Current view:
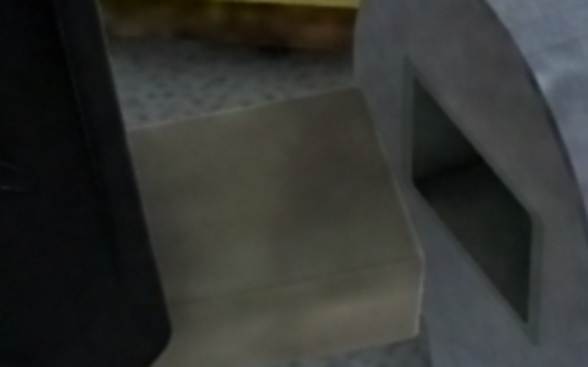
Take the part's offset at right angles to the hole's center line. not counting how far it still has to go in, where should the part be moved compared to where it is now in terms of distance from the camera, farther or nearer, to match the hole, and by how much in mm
farther, 1 mm
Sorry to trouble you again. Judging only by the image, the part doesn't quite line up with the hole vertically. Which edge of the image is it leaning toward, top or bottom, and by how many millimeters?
Top, 2 mm
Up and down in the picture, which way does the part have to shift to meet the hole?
Down
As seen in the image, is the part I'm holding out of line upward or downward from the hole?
upward
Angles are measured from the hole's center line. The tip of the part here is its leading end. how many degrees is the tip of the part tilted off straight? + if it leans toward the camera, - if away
+9°
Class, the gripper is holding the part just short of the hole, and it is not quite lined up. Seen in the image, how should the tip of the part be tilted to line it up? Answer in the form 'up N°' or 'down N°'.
up 8°
